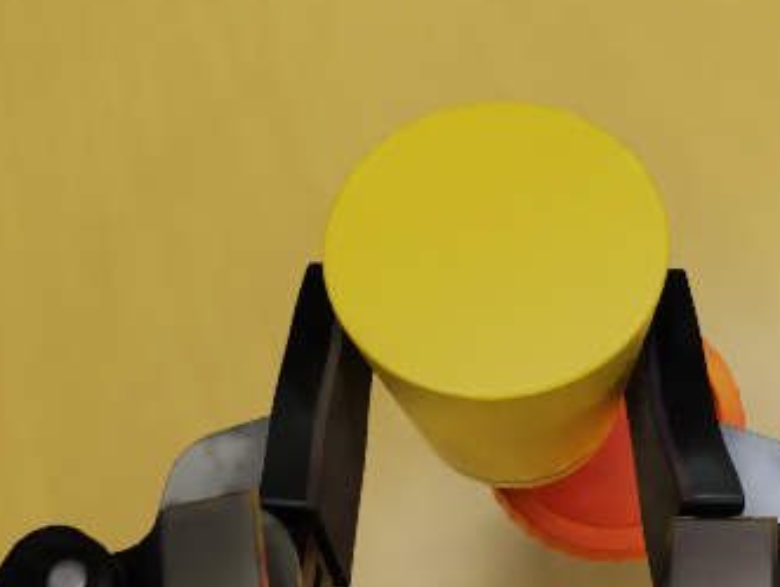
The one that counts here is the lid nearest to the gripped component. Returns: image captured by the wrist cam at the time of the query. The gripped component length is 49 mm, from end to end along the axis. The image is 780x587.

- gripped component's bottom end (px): [515, 390]
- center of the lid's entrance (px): [612, 420]
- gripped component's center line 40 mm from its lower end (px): [498, 271]
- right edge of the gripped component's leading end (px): [619, 385]
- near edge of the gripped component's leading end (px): [518, 489]
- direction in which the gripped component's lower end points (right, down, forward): [-0.02, 0.59, 0.81]
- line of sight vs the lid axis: 19°
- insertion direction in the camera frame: [0.00, 0.57, 0.82]
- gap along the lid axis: 13.7 mm
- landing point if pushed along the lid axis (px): [520, 416]
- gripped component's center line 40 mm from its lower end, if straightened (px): [493, 278]
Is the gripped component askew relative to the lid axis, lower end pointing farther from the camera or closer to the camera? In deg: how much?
closer, 1°
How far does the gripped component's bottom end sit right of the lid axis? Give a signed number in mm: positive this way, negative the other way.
-16.5
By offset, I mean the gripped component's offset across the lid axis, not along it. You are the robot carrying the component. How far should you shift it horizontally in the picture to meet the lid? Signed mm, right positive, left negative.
+16.5 mm
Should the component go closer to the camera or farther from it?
Closer
